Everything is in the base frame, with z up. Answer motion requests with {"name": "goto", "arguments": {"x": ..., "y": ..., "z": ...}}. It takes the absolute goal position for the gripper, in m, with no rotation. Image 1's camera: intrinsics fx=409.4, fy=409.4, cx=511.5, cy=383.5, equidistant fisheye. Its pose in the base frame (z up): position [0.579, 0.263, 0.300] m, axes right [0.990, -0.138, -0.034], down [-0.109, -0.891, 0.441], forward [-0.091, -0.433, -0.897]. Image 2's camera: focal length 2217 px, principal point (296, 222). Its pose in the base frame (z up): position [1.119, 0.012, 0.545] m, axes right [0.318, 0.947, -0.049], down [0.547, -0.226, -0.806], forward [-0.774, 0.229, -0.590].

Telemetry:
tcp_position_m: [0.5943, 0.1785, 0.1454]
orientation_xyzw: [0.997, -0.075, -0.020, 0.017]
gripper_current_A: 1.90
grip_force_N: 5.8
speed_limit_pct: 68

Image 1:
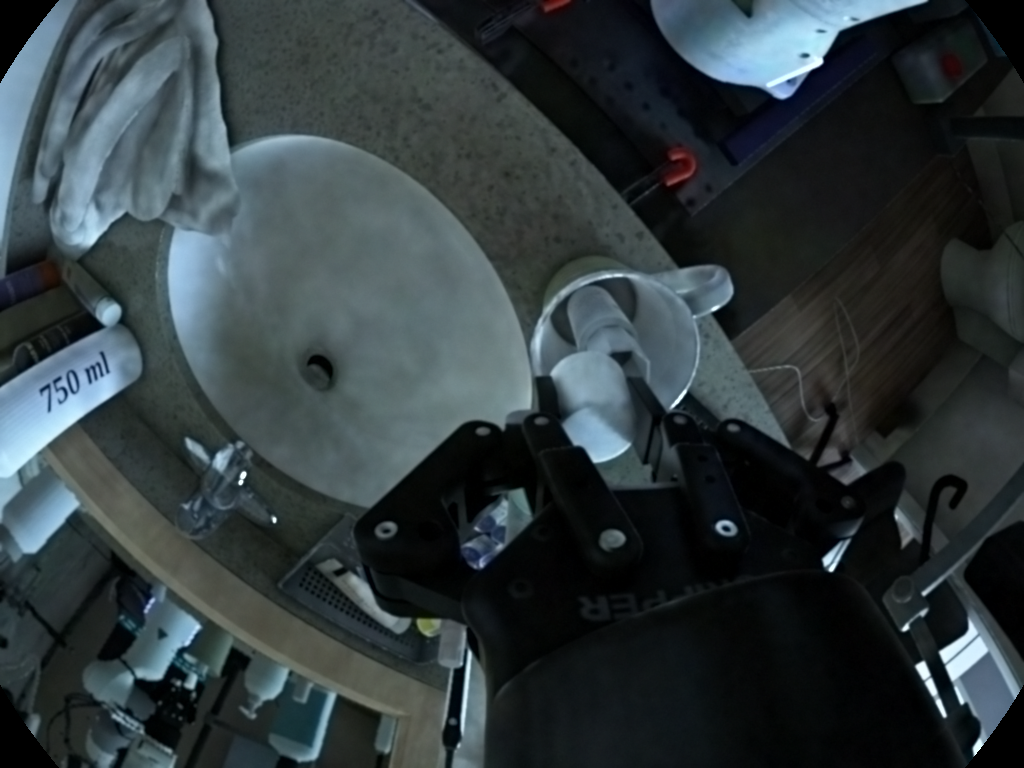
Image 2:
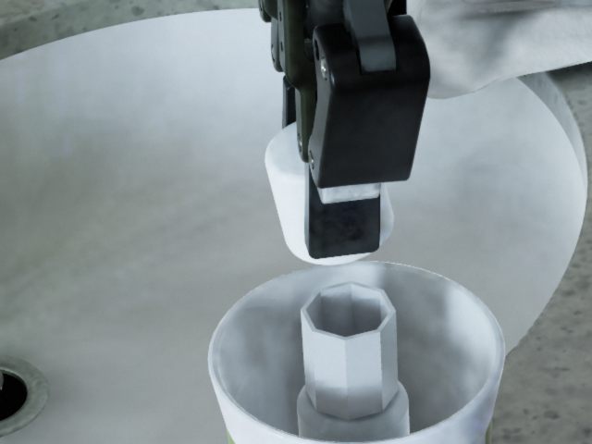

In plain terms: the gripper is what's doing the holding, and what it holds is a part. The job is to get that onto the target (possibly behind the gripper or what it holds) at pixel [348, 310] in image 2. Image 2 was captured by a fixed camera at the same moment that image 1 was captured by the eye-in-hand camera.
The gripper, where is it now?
[0.5943, 0.1785, 0.1454]

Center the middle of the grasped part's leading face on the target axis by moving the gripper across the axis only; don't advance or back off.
{"name": "goto", "arguments": {"x": 0.6144, "y": 0.1734, "z": 0.1454}}
